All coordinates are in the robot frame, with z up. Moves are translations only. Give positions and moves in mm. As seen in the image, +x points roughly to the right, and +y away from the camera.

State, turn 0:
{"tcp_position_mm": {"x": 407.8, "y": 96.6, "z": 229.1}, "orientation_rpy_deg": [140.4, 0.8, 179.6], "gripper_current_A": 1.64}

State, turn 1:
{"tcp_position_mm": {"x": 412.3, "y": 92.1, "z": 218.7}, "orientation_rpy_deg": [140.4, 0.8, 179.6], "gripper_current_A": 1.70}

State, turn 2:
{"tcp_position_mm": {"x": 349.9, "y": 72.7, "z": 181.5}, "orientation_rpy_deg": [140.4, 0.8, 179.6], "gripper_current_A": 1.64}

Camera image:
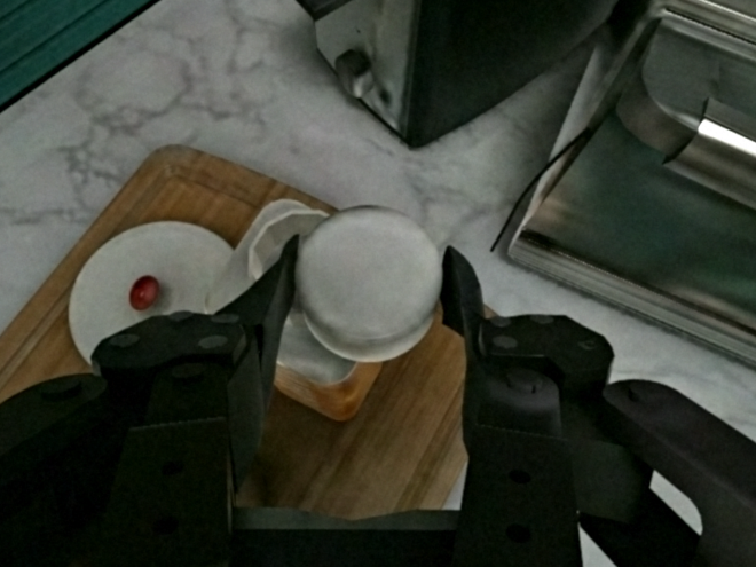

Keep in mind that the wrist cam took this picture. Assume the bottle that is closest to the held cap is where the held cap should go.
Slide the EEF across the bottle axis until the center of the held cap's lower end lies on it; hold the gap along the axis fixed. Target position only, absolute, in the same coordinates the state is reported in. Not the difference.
{"x": 328.7, "y": 85.9, "z": 181.5}
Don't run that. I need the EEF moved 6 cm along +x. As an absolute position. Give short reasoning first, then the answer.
Now at {"x": 349.9, "y": 72.7, "z": 181.5}
Move by {"x": 60.0, "y": 0.0, "z": 0.0}
x: 349.9 + 60.0 = 409.9
y: 72.7 + 0.0 = 72.7
z: 181.5 + 0.0 = 181.5
=> {"x": 409.9, "y": 72.7, "z": 181.5}
